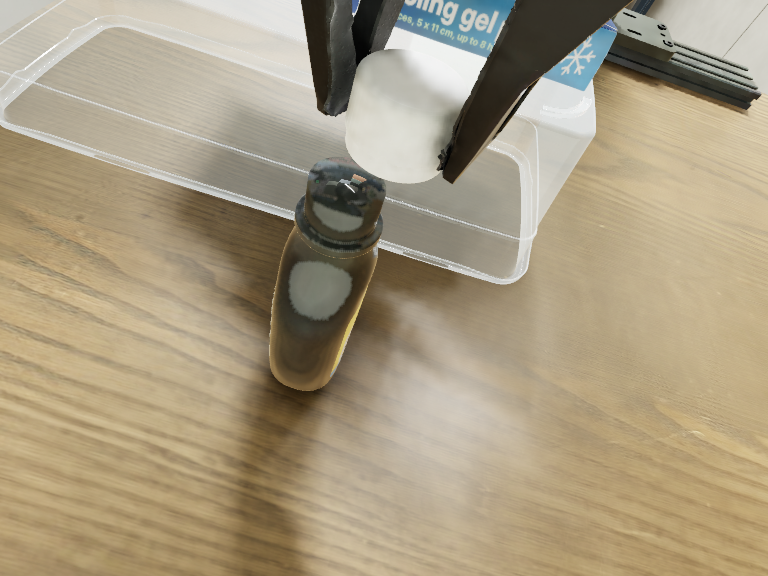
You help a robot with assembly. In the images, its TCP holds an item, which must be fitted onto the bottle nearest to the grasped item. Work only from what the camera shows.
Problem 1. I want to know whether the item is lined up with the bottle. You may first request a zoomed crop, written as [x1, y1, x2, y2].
[240, 10, 490, 260]
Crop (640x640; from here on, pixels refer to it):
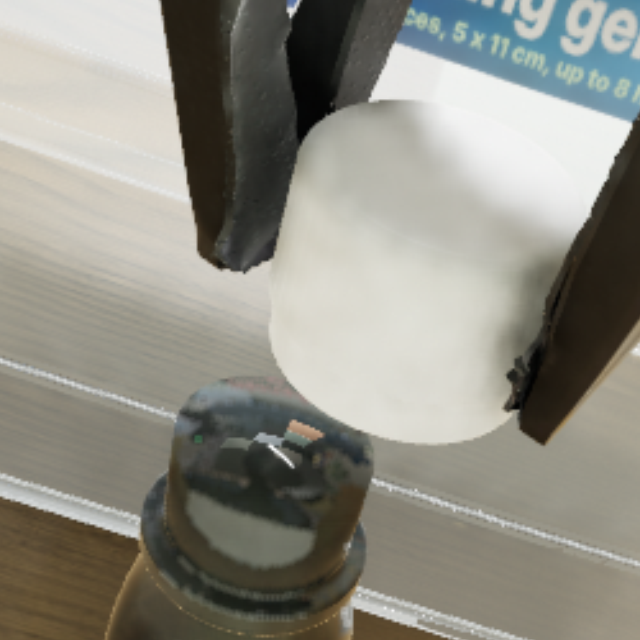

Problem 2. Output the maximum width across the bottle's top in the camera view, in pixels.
204

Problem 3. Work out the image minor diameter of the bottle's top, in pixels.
138

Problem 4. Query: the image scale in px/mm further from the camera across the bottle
5.8

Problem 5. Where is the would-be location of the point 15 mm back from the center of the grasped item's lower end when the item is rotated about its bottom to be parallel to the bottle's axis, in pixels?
(436, 235)

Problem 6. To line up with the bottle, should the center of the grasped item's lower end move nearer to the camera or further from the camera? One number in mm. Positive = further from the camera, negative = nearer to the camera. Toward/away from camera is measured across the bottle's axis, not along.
-1.9

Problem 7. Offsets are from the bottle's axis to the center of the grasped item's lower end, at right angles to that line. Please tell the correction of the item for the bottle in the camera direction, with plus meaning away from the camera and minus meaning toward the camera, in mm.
-1.9 mm

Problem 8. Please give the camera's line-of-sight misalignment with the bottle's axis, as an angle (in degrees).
48

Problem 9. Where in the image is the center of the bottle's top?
(276, 444)

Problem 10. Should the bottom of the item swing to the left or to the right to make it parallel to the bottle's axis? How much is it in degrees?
1° left

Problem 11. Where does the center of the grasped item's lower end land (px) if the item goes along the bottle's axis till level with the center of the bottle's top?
(366, 458)

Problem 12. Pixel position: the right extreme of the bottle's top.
(374, 472)

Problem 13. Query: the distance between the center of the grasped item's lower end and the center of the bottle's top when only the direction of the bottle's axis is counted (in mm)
15.8

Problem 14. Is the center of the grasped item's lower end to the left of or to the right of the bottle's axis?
Right

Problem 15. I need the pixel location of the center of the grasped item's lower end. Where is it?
(399, 354)
